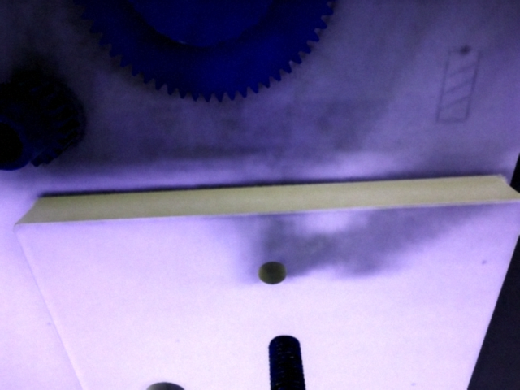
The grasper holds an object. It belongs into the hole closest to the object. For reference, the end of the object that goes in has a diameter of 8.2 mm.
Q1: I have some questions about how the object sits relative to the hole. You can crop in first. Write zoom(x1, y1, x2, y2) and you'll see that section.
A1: zoom(160, 180, 370, 390)
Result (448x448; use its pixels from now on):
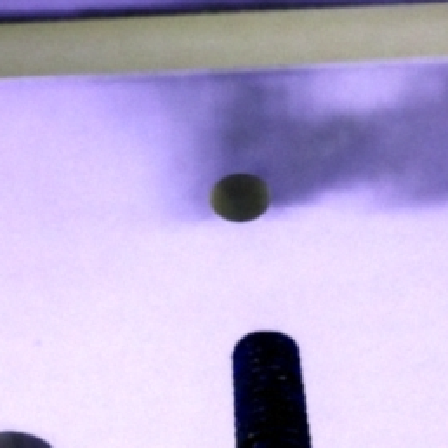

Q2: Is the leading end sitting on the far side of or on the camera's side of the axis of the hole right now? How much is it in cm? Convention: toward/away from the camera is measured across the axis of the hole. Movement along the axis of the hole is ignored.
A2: far side, 0.29 cm

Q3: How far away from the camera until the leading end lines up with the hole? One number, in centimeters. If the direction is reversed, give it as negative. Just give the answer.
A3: -0.29

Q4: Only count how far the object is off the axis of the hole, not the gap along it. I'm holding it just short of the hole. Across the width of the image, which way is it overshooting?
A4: To the right.
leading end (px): (265, 350)
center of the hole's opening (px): (240, 198)
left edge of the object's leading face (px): (231, 352)
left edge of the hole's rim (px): (209, 201)
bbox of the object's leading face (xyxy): [231, 326, 299, 373]
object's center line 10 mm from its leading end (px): (270, 424)
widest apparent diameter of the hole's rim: 61 px
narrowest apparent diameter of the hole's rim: 47 px
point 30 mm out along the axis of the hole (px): (252, 370)
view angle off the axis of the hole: 40 degrees
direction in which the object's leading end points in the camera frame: [0.00, -0.48, 0.88]
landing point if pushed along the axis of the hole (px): (253, 212)
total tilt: 1 degree
